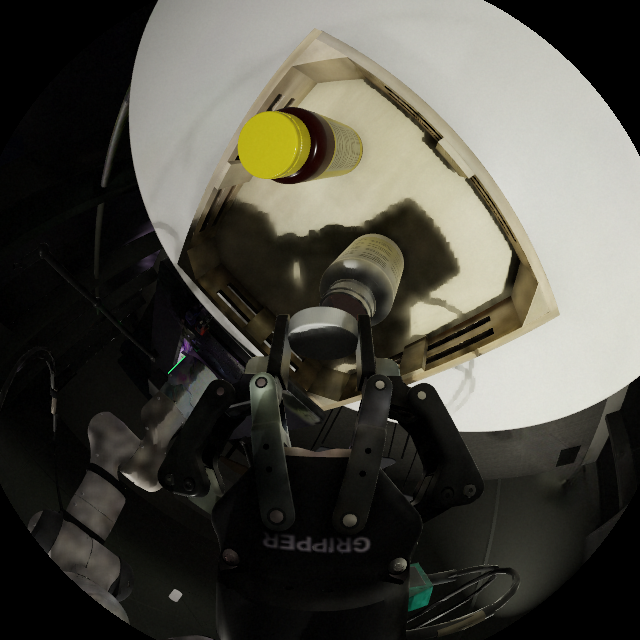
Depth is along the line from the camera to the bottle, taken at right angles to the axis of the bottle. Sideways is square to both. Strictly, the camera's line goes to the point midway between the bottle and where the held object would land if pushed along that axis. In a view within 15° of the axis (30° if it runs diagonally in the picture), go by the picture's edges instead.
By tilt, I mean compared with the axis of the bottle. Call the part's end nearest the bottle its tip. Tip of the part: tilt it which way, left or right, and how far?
24.8° to the right
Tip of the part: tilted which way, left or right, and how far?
24.8° to the left
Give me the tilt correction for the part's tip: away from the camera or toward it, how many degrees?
Away from the camera, 9.7°
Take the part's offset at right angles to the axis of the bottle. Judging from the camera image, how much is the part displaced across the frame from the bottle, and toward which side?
5.8 mm toward the left
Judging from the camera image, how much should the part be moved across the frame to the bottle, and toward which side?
5.8 mm toward the right
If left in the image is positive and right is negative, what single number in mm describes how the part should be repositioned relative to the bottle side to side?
-5.8 mm
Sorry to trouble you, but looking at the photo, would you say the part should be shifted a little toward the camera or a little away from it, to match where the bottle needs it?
away
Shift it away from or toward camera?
Away
